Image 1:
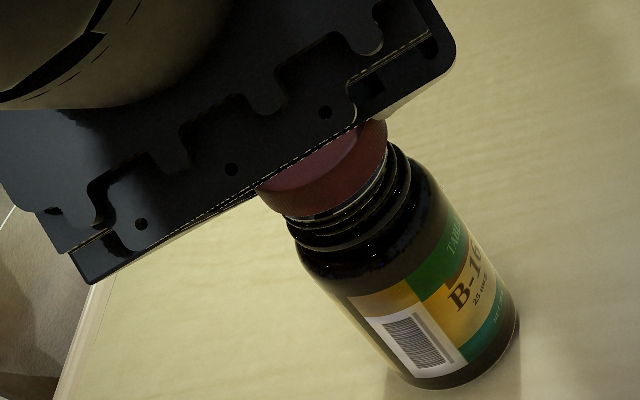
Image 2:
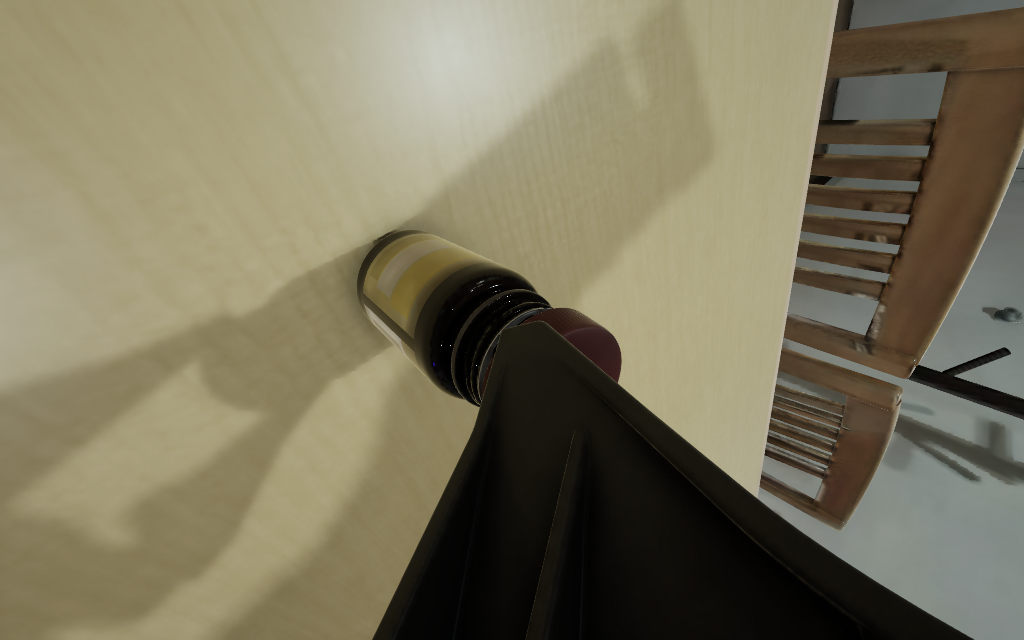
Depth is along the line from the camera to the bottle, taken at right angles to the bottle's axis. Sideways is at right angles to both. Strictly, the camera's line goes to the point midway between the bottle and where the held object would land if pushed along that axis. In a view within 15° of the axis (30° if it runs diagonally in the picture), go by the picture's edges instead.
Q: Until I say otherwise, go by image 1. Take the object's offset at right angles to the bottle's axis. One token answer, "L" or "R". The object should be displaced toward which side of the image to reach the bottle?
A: L
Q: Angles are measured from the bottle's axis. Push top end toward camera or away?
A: away
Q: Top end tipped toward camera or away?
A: toward
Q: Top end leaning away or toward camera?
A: toward
